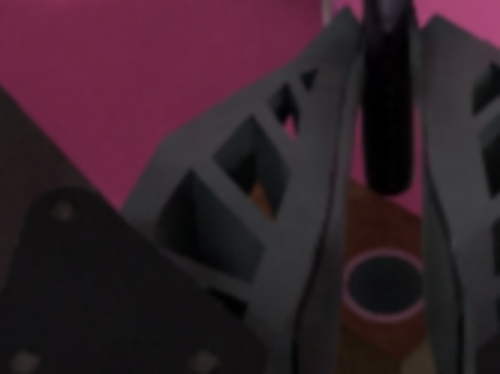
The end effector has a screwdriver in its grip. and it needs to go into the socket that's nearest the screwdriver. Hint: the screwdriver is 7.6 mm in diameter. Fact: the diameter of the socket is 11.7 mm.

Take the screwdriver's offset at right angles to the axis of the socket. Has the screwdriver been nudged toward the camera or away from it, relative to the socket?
Toward it
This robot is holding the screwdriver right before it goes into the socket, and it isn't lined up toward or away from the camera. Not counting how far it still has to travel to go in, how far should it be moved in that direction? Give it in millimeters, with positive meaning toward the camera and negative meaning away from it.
-1.6 mm
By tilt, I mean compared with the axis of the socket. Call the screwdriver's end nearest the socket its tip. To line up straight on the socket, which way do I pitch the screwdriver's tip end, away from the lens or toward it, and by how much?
Away from the lens, 5°
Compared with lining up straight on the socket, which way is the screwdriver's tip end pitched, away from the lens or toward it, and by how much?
Toward the lens, 5°
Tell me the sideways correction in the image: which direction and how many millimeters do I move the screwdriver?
Left, 0.7 mm
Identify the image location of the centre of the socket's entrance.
x=385, y=284
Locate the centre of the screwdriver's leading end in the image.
x=389, y=182
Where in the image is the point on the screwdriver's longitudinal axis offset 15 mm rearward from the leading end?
x=387, y=97
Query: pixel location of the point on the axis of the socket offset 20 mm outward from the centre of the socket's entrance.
x=384, y=191
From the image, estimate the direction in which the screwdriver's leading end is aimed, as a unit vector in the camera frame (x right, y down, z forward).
[0.05, 0.85, 0.52]
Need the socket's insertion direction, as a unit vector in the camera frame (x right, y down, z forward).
[0.03, 0.80, 0.59]
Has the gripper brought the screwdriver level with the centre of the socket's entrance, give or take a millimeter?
No
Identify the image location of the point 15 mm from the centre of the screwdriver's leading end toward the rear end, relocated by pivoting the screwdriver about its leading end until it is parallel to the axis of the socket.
x=389, y=104
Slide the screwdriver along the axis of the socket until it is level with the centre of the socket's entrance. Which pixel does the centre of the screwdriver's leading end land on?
x=390, y=292
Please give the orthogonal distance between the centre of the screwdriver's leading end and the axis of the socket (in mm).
1.7
